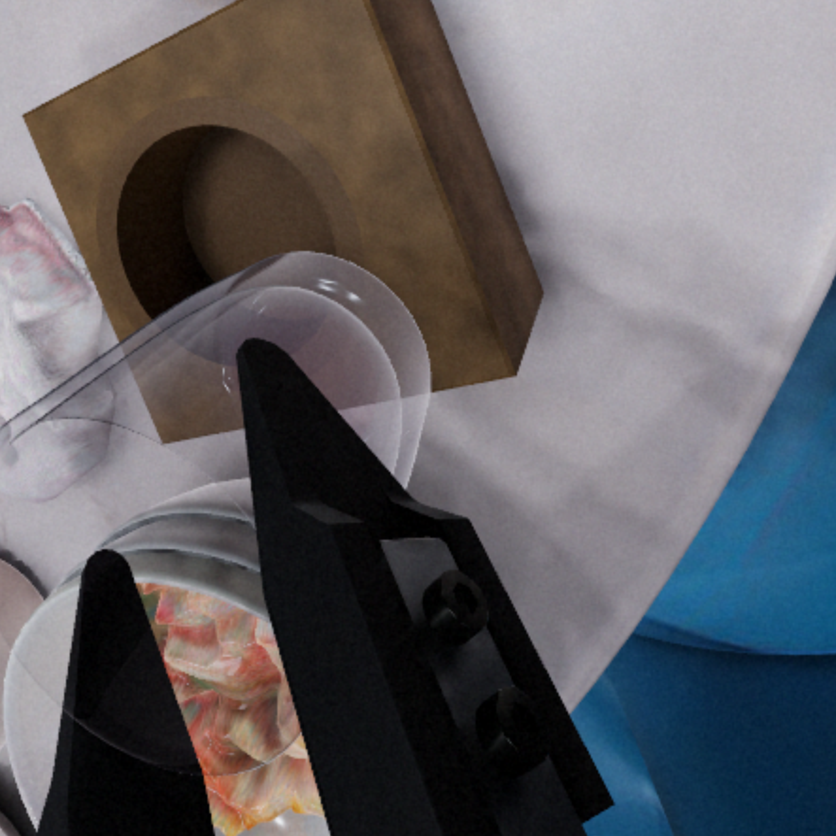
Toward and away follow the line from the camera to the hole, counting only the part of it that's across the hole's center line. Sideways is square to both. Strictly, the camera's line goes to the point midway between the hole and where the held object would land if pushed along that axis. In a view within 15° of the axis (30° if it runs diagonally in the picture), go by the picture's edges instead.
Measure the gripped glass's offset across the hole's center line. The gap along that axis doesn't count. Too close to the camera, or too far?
Too close.

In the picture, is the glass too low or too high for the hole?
It's too low in the picture.

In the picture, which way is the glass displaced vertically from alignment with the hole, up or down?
Down

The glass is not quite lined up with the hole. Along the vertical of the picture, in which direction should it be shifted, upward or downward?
Upward
